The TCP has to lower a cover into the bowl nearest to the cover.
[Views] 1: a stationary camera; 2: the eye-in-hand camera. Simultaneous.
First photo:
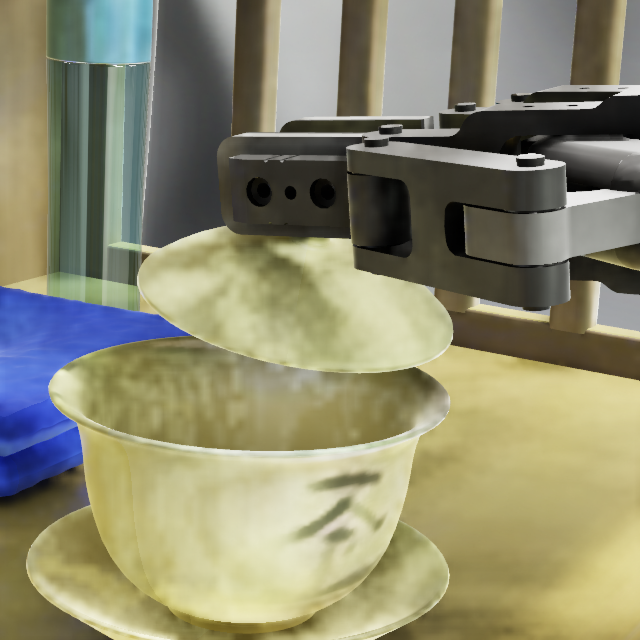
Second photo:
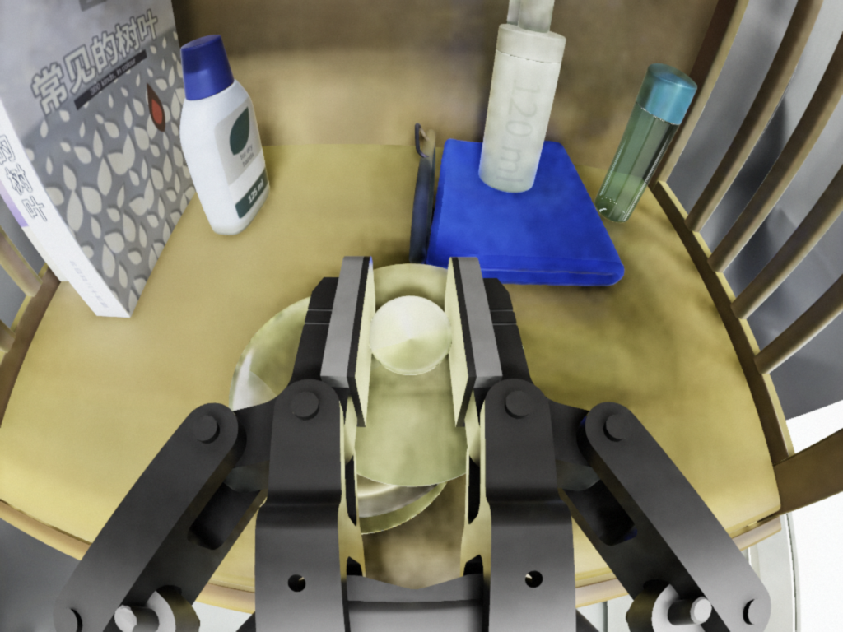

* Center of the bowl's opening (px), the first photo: (249, 389)
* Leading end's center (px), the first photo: (296, 302)
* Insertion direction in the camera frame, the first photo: [-0.05, 0.97, 0.24]
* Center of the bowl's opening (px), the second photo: (347, 389)
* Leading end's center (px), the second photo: (410, 366)
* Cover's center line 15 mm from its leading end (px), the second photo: (410, 351)
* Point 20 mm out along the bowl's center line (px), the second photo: (341, 362)
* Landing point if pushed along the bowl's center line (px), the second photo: (408, 387)
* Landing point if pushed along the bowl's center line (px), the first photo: (292, 368)

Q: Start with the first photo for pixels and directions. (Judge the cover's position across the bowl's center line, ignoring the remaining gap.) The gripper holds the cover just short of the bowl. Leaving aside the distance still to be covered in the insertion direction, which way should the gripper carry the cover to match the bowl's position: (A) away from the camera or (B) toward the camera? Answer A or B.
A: B

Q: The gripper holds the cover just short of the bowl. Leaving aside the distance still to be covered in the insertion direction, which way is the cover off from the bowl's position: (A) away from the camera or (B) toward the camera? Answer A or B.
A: A

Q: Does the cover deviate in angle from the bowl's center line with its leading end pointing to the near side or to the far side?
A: Far side

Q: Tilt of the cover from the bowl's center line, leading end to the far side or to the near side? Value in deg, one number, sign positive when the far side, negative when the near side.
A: +9
